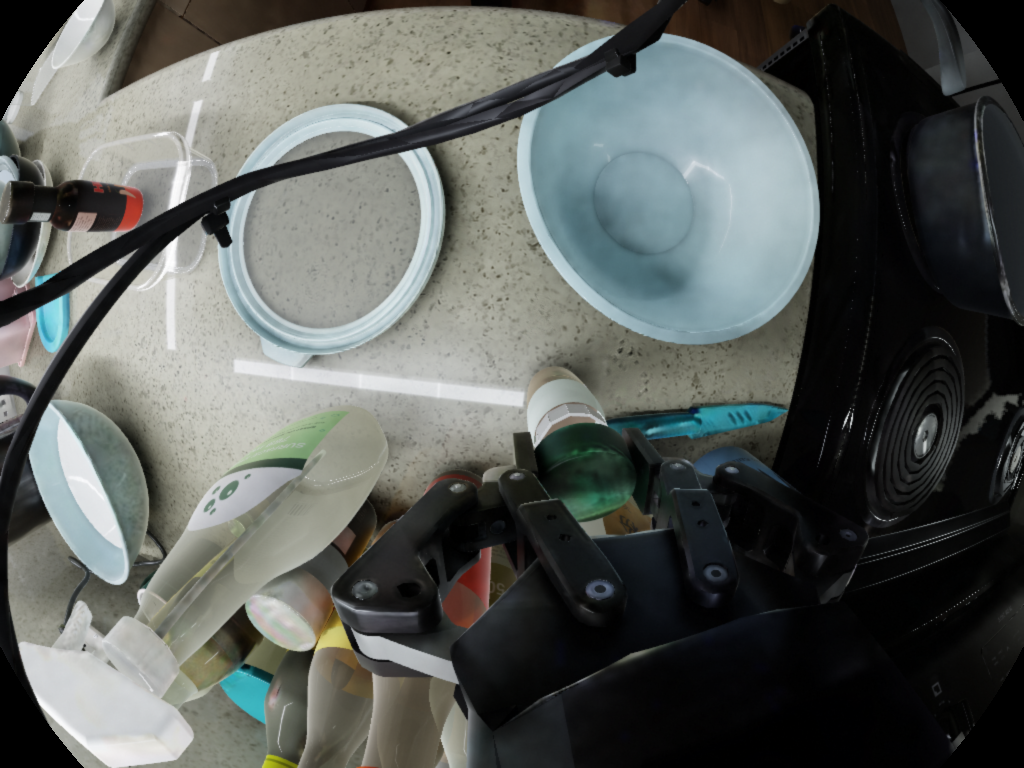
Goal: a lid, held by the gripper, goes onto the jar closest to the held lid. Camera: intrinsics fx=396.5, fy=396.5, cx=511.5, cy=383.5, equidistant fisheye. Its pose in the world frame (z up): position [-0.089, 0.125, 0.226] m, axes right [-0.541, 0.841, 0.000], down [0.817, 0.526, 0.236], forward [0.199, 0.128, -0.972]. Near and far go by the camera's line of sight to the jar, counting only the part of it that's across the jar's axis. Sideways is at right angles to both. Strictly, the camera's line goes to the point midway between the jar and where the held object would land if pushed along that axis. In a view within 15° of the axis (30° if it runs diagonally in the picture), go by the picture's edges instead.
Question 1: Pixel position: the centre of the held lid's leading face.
(579, 461)

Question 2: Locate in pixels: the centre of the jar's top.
(576, 450)

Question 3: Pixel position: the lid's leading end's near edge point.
(563, 425)

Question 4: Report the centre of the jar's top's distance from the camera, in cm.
18.1 cm

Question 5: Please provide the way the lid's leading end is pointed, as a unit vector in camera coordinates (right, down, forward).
[-0.03, -0.54, 0.84]

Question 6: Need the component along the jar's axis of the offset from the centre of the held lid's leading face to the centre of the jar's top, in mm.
15.2 mm

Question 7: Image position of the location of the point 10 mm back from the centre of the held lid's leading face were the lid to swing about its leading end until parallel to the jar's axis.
(583, 471)

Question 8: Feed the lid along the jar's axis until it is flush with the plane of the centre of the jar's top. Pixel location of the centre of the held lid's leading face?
(574, 446)

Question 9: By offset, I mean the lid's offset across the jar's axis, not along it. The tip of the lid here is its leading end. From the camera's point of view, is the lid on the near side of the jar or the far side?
The near side.

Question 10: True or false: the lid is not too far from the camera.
True

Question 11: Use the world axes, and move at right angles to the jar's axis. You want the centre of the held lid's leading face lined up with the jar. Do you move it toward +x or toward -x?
+x

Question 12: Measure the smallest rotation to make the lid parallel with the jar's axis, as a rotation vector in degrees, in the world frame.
[12, -15, 0]

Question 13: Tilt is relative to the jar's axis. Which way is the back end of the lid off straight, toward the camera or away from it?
Away from the camera, by 19°.

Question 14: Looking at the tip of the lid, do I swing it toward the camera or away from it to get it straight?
Away

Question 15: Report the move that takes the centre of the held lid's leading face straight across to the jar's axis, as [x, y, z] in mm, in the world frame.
[0.9, 1.8, 0.0]
